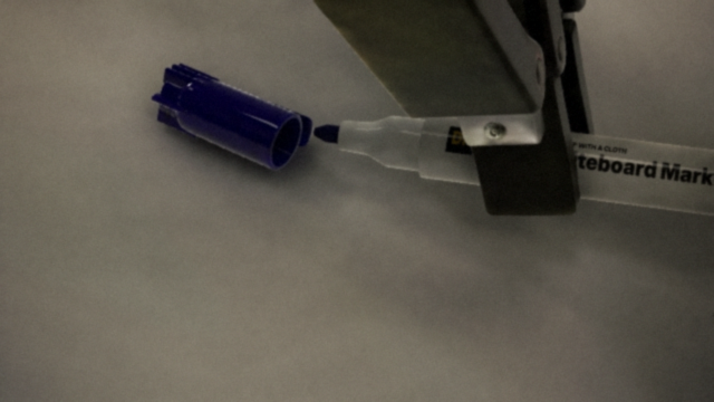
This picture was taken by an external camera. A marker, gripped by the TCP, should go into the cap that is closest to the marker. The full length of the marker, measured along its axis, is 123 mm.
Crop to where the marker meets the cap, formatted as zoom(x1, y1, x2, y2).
zoom(220, 0, 440, 220)
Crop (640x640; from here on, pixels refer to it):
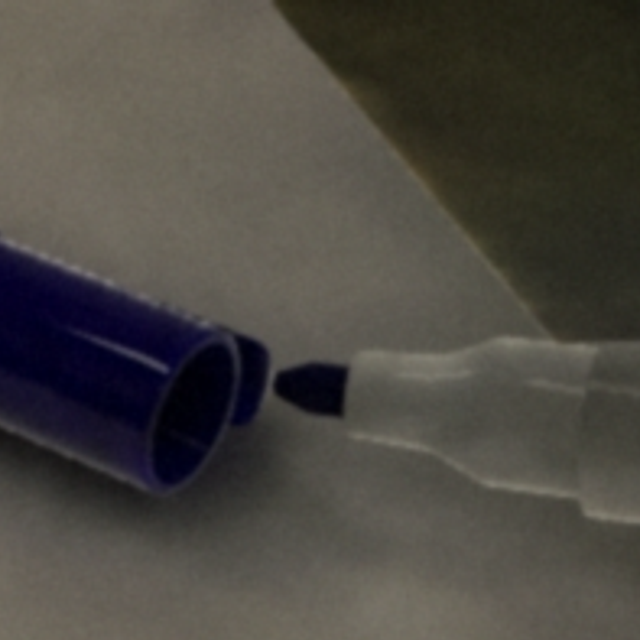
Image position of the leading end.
(271, 382)
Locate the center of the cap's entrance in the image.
(193, 413)
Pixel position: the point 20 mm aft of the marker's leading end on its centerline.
(500, 411)
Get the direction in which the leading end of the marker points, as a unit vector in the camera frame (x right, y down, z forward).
[-0.96, -0.13, 0.25]
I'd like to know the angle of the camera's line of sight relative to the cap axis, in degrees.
65
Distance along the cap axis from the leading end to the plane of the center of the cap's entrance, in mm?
8.4 mm
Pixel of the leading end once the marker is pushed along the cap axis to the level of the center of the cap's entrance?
(188, 347)
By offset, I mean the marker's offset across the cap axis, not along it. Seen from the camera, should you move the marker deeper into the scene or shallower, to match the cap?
Deeper
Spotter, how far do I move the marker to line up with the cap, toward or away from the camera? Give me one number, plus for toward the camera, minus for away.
-6.1 mm
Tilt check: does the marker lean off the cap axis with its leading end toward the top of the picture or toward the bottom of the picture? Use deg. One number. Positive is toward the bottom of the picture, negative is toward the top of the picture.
15
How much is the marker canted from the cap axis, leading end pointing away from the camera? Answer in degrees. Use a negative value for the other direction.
-7
